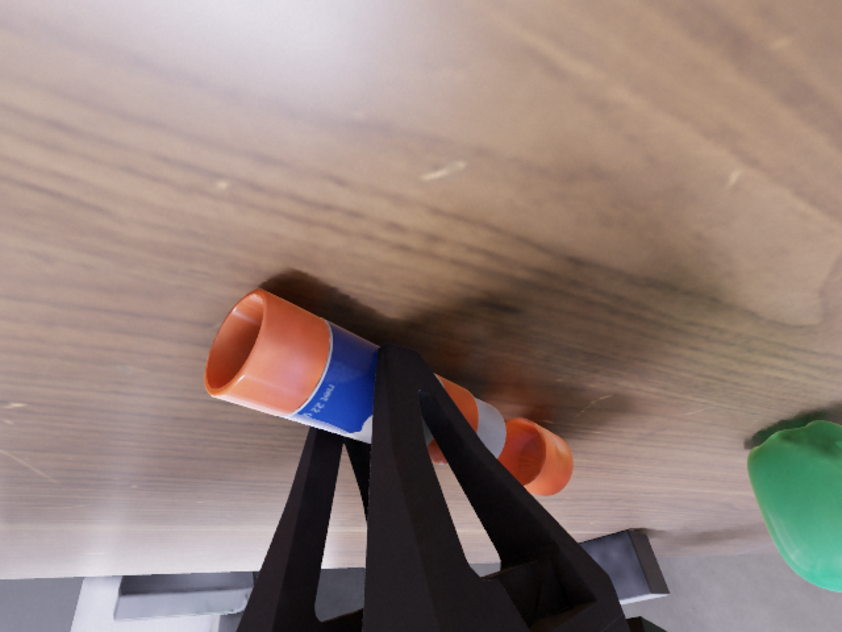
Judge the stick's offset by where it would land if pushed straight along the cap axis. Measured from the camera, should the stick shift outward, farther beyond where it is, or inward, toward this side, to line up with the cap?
Inward

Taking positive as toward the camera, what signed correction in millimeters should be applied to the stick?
+1.8 mm
